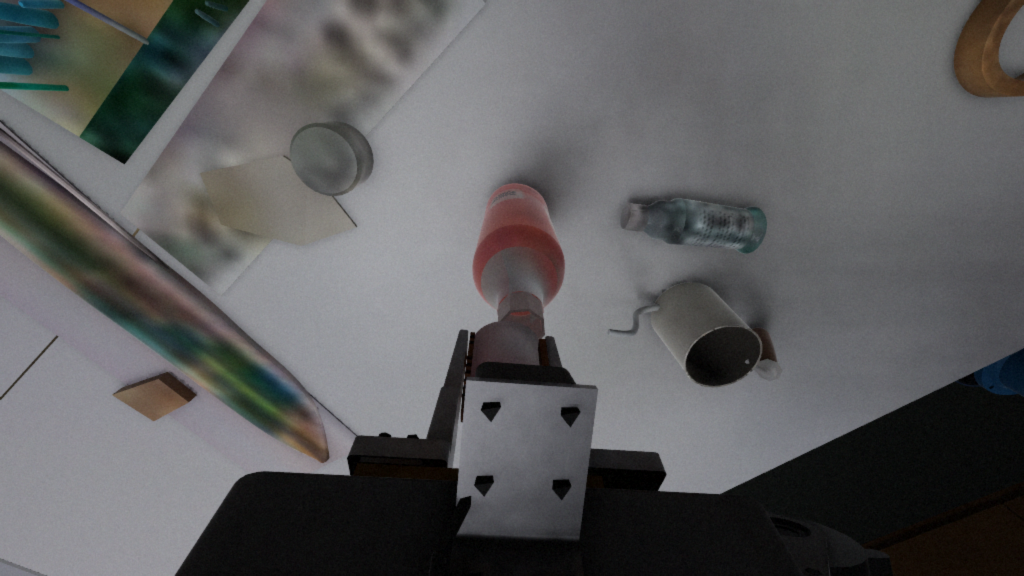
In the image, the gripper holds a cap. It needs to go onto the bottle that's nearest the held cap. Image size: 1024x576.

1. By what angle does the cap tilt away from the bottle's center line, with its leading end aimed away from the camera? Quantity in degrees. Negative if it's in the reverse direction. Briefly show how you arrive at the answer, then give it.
Leading end at (505, 347)
10 mm back along its center line: (505, 363)
If it were straight, that would be at (505, 360)
The difference has a component of 2.5 px away from the camera
At about 1.85 px/mm, that's 2.5 / 1.85 = 1.4 mm
Its rear end leans asin(1.4 / 10) = 8° that way, so its leading end points towards the camera
Final answer: -8
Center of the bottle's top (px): (521, 329)
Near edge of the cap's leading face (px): (504, 320)
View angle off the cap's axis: 43 degrees
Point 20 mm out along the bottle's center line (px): (523, 353)
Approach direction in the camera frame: [-0.01, -0.44, 0.90]
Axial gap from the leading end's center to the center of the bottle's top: 15.3 mm
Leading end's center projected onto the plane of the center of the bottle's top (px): (505, 329)
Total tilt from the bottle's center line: 8 degrees
